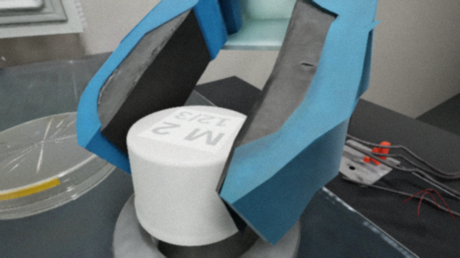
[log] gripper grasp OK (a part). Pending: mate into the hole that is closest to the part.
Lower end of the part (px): [197, 195]
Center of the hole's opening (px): [208, 210]
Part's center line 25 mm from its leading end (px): [195, 132]
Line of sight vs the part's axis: 48.9°
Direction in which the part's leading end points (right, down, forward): [-0.03, 0.90, 0.43]
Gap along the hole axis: 10.1 mm
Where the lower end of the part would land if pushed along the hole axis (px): [200, 214]
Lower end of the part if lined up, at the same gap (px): [205, 191]
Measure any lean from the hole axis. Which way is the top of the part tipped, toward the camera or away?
away
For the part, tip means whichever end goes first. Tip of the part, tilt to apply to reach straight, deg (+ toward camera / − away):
-4.5°
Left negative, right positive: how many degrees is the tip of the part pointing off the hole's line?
-5.2°
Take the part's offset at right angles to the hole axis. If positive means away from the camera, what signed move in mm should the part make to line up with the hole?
+1.2 mm
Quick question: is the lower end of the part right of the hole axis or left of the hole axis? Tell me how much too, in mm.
Left, 2.9 mm
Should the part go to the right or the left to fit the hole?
It should go to the right.
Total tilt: 6.9°
